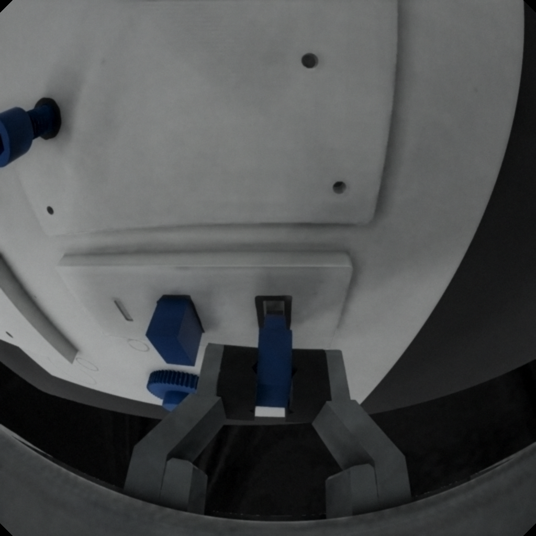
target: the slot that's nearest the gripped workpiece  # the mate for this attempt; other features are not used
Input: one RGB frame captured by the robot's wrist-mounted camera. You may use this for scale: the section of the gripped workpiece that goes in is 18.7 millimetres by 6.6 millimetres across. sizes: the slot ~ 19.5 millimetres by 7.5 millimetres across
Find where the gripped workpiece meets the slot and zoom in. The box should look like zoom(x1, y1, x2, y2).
zoom(170, 270, 360, 460)
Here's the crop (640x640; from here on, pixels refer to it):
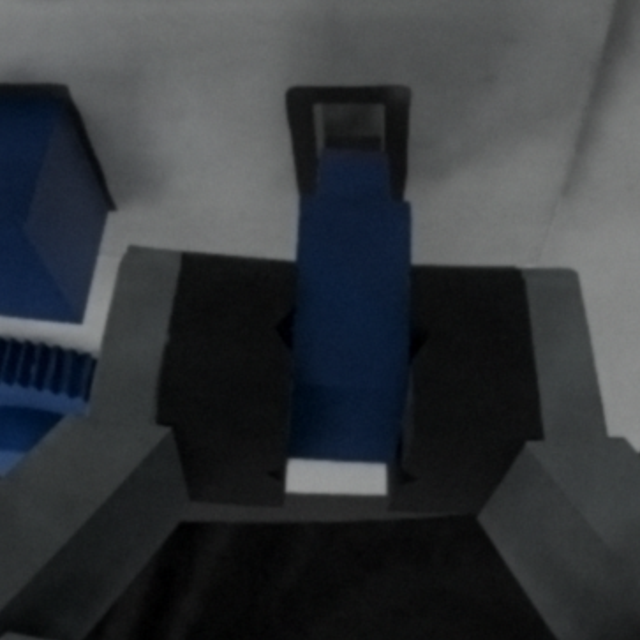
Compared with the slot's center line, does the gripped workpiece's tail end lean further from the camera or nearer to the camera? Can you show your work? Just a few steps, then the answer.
If it were straight, the gripped workpiece would be seen about 58° from end-on
It's seen about 38° from end-on
Its tail end leans 58 - 38 = 20° nearer to the camera, so its leading end points further from the camera
Final answer: nearer
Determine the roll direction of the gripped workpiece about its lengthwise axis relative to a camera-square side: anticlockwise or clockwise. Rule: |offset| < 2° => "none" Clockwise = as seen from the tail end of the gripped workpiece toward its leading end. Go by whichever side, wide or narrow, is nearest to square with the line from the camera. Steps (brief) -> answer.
Across its leading end, its midline runs from (314, 223) to (378, 227)
Square to the camera, that would run from (314, 225) to (378, 225)
So it's rolled about 4° clockwise
Final answer: clockwise
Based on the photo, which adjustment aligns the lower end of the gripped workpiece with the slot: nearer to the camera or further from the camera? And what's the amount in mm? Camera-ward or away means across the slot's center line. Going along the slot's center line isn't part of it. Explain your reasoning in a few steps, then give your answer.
Leading end at (346, 225), slot at (350, 159)
Gap along the axis ≈ 8.6 mm
Pushed straight in, it lands at (348, 158)
Its miss has a component of 1.4 px nearer to the camera
Scale that way ≈ 5.38 px/mm
Offset = 1.4 / 5.38 = 0.3 mm
Final answer: 0.3 mm further
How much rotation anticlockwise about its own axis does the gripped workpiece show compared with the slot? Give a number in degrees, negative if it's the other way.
-5
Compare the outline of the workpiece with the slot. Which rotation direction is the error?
Clockwise
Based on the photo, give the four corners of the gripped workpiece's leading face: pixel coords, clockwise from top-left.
(320, 147), (387, 152), (369, 293), (309, 289)
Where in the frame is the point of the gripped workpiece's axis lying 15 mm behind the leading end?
(345, 326)
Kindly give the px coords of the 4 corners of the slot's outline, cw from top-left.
(311, 102), (386, 103), (383, 208), (319, 207)
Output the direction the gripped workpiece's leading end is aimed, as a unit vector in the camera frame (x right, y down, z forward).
[0.02, -0.38, 0.92]
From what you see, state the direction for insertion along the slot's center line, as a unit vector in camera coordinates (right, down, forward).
[0.04, -0.68, 0.73]
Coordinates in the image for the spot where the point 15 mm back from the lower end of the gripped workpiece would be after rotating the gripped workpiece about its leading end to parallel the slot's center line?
(342, 358)
